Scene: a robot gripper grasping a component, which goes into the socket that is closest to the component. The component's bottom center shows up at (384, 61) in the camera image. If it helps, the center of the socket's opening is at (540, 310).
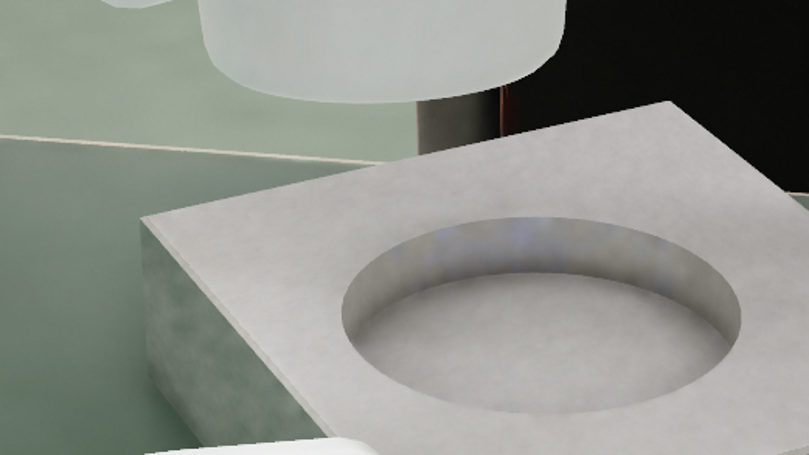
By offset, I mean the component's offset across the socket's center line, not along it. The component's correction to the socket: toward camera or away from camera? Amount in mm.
Toward camera, 20.5 mm.
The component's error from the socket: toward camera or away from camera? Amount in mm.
Away from camera, 20.5 mm.
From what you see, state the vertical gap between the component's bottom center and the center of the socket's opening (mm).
31.8
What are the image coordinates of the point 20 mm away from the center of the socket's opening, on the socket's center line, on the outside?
(542, 192)
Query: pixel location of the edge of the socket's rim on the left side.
(341, 309)
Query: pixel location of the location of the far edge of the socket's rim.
(536, 216)
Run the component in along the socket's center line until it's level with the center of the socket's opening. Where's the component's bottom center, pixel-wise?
(386, 245)
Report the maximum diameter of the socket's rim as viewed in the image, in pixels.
400
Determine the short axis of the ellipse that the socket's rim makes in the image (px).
197
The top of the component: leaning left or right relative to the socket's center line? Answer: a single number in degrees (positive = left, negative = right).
2
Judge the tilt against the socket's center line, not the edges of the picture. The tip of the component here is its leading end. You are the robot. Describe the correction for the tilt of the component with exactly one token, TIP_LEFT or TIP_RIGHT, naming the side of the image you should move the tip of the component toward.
TIP_LEFT
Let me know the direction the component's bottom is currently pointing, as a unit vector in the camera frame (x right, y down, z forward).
[0.04, 0.94, 0.35]
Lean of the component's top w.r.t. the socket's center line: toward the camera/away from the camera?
Away
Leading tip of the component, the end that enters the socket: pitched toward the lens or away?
Toward the lens
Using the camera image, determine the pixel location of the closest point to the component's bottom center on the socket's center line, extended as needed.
(544, 121)
